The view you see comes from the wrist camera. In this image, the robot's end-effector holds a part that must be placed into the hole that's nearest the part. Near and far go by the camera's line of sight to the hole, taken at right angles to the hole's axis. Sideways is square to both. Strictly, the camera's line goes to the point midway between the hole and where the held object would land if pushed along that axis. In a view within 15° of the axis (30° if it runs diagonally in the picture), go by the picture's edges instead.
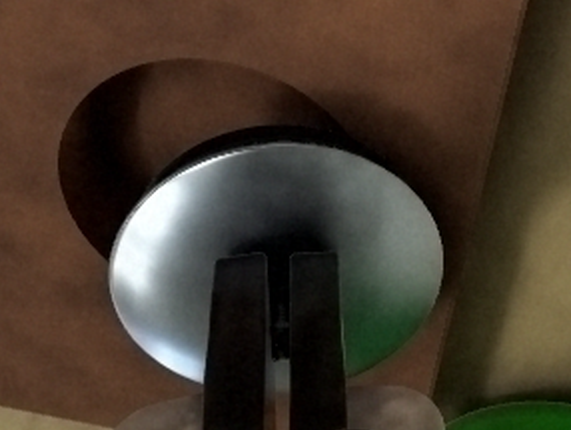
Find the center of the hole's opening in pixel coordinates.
(216, 195)
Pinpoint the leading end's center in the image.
(278, 241)
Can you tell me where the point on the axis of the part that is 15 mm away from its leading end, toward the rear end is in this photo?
(280, 308)
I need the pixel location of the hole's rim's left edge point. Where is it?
(60, 140)
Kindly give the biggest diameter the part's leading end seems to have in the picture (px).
292
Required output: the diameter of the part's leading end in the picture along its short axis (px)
221
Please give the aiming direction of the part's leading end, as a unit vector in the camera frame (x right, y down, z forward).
[-0.13, -0.52, 0.84]
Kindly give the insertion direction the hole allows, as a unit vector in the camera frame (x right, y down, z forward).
[0.10, -0.52, 0.85]
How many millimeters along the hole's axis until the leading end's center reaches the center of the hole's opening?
5.4 mm
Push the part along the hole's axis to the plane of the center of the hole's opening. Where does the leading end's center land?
(285, 219)
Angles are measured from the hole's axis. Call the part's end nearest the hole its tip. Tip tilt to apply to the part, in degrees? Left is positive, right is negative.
-13°
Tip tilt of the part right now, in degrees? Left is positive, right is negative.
+13°
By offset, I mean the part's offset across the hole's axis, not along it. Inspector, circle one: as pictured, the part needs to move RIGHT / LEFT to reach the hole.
Left
